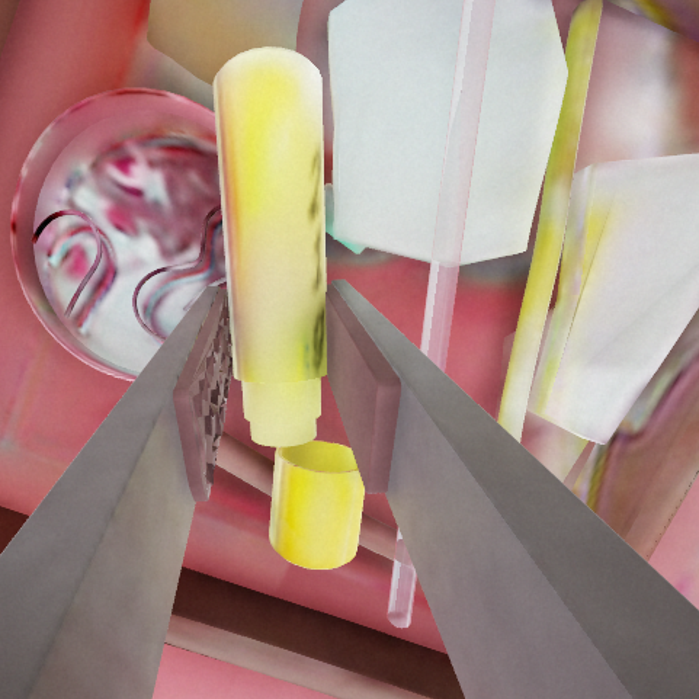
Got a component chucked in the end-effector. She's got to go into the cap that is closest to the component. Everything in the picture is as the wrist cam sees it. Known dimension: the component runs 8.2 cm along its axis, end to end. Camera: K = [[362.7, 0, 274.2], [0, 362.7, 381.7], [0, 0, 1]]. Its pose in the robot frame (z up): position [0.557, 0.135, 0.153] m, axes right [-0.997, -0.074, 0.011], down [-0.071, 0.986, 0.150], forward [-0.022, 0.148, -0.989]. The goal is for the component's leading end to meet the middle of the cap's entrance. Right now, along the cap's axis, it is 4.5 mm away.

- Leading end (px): (283, 435)
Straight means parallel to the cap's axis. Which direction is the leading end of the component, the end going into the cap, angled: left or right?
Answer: right
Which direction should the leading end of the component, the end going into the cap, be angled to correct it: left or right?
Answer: left
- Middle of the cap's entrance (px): (321, 455)
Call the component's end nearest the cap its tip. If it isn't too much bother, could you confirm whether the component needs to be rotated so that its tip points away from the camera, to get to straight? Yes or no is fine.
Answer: No
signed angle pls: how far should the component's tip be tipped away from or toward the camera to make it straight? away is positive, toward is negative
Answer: -2°
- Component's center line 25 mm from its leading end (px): (279, 340)
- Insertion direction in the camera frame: [-0.07, 0.98, 0.17]
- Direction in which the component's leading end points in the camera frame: [0.05, 0.98, 0.19]
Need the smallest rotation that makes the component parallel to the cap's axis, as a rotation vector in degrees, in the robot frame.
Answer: [1, 0, -7]
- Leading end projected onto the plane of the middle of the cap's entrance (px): (282, 451)
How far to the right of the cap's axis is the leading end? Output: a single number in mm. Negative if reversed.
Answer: -10.4
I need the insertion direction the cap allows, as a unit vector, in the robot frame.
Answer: [0.00, 1.00, -0.02]
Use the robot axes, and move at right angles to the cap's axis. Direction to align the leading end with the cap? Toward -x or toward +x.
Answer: -x
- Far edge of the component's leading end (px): (286, 425)
